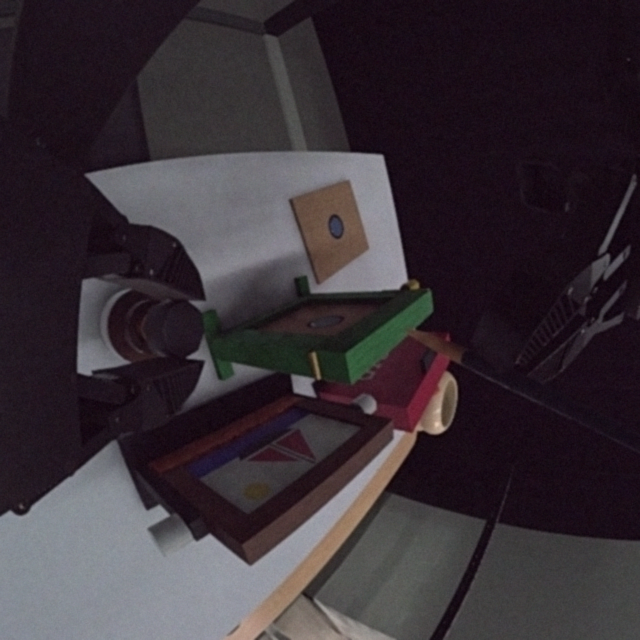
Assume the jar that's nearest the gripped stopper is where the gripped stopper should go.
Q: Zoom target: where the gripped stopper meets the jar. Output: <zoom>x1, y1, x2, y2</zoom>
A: <zoom>100, 280, 200, 380</zoom>
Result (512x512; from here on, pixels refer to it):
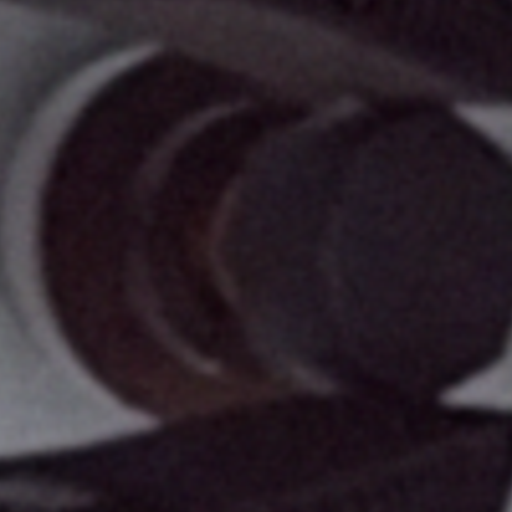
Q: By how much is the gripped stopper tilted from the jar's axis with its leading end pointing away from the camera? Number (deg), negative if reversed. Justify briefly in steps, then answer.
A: If it were straight, the gripped stopper would be seen about 22° from end-on
It's seen about 38° from end-on
Its back end leans 38 - 22 = 16° farther from the camera, so its leading end points closer to the camera
Final answer: -16
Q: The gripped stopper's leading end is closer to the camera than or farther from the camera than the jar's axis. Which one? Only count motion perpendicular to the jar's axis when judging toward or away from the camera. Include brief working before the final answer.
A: Leading end at [273, 244], jar at [274, 242]
Gap along the axis ≈ 8.7 mm
Pushed straight in, it lands at [248, 241]
Its miss has a component of 25.4 px closer to the camera
Scale that way ≈ 7.37 px/mm
Offset = 25.4 / 7.37 = 3.4 mm
Final answer: Closer
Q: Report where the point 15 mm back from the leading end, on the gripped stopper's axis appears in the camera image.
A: [353, 248]
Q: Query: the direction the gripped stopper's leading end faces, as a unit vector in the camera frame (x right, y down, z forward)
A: [-0.92, -0.02, 0.40]
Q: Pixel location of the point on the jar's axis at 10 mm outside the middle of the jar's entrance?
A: [304, 245]
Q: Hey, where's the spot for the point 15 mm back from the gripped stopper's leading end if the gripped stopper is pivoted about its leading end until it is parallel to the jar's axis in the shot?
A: [322, 250]
